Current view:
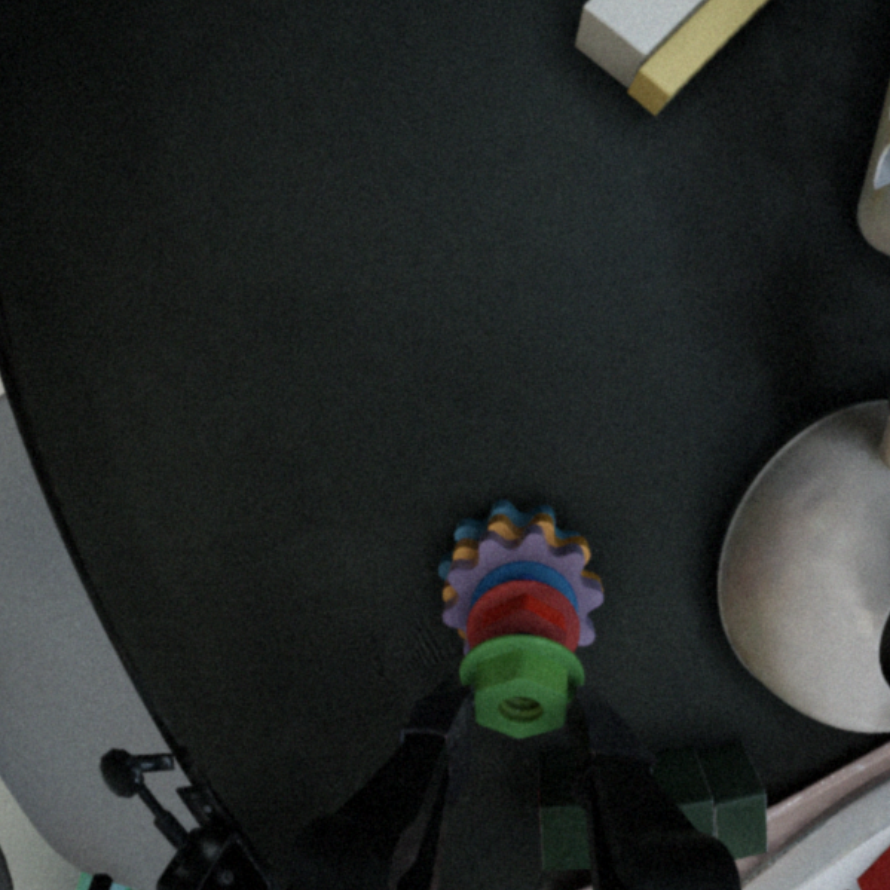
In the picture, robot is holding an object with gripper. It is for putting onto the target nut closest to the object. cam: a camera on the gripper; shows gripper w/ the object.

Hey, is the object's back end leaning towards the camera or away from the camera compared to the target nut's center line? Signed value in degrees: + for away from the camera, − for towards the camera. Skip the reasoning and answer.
20

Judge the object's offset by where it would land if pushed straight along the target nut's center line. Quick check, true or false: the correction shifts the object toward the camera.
True

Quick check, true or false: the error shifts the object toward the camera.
False

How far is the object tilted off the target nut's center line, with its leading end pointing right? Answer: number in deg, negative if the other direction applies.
2
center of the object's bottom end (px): (521, 673)
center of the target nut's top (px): (523, 651)
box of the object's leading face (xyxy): [459, 632, 584, 709]
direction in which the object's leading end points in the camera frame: [0.00, -0.58, 0.81]
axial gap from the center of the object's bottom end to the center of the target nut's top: 10 mm
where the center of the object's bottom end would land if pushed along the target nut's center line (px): (521, 656)
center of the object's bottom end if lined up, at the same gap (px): (523, 668)
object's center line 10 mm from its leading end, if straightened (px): (522, 692)
